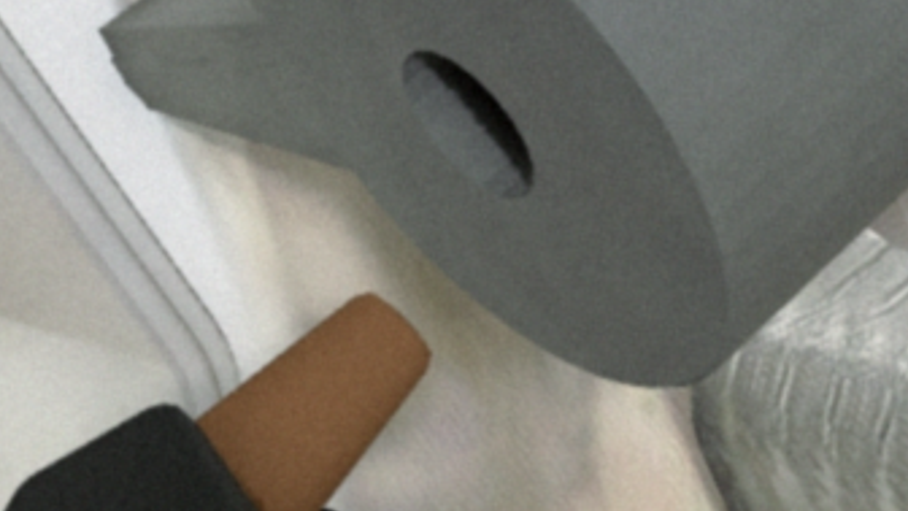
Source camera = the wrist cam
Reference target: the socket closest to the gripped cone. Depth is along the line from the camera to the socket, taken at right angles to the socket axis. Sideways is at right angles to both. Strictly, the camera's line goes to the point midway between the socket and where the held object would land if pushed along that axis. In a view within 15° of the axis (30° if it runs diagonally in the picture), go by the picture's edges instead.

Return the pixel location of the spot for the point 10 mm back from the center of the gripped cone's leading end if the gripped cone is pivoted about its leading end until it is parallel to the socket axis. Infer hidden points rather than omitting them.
(306, 404)

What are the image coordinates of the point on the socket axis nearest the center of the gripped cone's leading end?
(337, 233)

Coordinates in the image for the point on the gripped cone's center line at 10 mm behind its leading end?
(309, 415)

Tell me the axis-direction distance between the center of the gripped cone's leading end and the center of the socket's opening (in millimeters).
13.9

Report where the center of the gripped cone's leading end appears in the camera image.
(403, 320)

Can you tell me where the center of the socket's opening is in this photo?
(466, 125)

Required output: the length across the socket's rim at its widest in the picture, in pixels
183

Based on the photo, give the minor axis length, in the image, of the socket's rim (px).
75

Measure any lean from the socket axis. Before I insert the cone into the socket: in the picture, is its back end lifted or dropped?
Dropped

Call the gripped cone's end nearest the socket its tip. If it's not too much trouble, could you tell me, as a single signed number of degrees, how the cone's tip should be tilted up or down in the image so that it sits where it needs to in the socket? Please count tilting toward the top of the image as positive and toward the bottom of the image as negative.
-5°

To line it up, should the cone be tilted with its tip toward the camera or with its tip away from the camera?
Tilt it 12° with its tip away from the camera.

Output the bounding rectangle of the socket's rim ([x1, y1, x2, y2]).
[403, 50, 533, 199]
